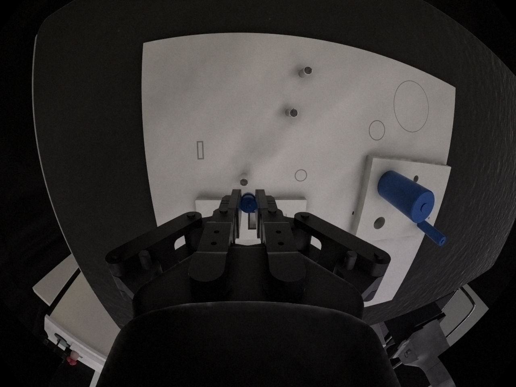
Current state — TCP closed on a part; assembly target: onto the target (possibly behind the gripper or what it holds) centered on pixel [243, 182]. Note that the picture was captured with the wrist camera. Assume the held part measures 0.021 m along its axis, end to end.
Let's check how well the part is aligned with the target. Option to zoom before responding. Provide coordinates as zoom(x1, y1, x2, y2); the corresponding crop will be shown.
zoom(190, 150, 290, 250)
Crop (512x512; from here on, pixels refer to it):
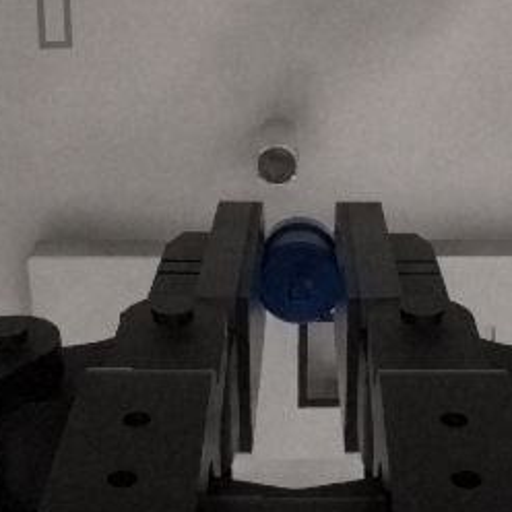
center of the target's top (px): (276, 165)
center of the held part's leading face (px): (299, 254)
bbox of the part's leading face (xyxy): [260, 215, 339, 291]
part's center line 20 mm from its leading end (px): (299, 292)
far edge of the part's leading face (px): (300, 291)
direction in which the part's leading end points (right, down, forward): [-0.04, -0.24, 0.97]
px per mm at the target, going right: 5.6
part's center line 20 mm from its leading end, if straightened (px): (302, 312)
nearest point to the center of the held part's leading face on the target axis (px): (276, 221)
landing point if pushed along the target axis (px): (297, 195)
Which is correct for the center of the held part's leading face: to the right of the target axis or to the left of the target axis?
right
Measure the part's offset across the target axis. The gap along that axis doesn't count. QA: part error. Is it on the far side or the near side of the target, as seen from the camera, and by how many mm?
Far side, 5.7 mm
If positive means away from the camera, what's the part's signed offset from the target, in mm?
+5.7 mm
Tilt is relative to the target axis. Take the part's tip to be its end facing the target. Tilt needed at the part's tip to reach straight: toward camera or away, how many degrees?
Toward, 9°
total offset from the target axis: 6.7 mm
